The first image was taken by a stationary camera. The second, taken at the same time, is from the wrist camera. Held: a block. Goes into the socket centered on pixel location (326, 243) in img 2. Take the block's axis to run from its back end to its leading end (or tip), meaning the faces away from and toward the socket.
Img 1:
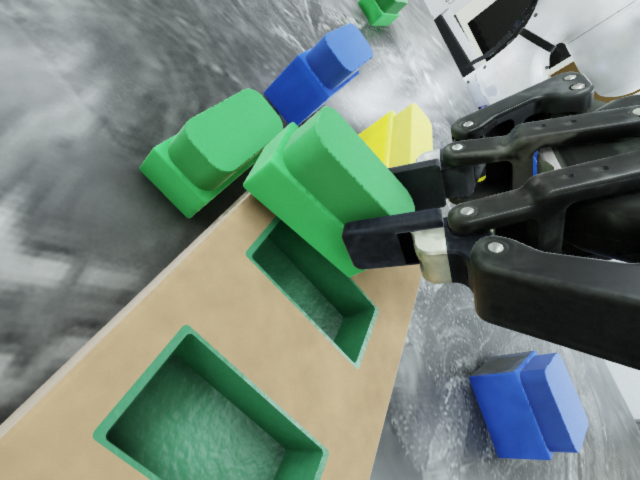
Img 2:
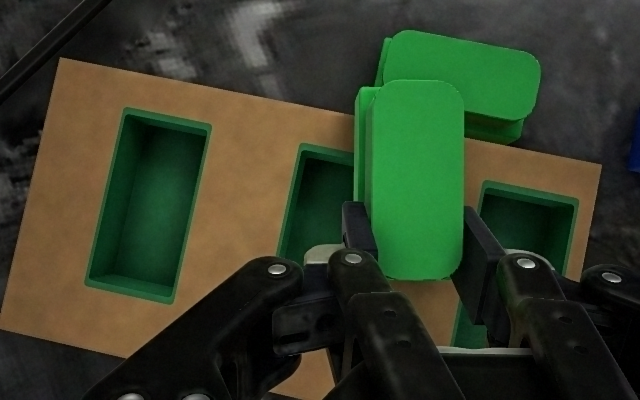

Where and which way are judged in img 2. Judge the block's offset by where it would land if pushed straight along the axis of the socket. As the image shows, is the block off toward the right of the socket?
Yes
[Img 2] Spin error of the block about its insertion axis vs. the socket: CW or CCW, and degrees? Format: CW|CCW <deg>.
CCW 11
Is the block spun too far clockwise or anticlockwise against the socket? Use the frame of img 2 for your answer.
anticlockwise
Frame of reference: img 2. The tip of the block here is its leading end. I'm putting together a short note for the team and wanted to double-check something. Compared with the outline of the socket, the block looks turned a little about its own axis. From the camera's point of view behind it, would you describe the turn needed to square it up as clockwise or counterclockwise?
Clockwise
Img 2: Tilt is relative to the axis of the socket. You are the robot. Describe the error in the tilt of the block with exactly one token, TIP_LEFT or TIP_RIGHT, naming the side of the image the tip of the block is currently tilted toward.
TIP_LEFT
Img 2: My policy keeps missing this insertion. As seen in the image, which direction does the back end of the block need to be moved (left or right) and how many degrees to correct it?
Left, 4 degrees
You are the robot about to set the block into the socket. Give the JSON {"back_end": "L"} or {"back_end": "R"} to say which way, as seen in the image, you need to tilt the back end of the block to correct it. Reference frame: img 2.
{"back_end": "L"}
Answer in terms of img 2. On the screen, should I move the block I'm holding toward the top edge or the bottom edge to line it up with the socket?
bottom
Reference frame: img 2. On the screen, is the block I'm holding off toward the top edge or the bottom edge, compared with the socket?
top
